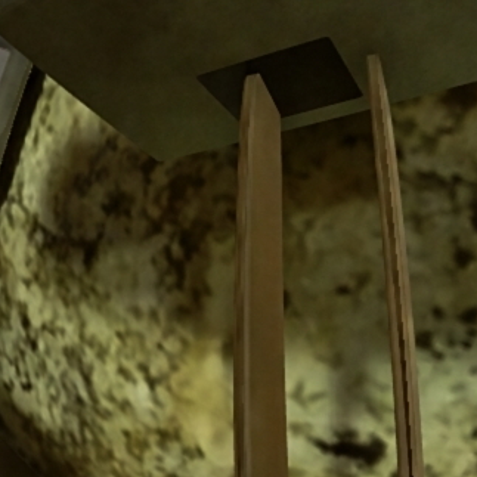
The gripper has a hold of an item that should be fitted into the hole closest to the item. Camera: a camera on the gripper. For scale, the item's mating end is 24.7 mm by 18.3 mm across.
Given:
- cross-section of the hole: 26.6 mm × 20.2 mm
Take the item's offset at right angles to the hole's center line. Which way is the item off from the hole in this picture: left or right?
right

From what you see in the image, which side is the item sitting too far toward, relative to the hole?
The right

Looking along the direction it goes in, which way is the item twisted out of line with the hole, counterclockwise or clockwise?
It's twisted 9° clockwise out of line.

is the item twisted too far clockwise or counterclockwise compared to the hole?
clockwise
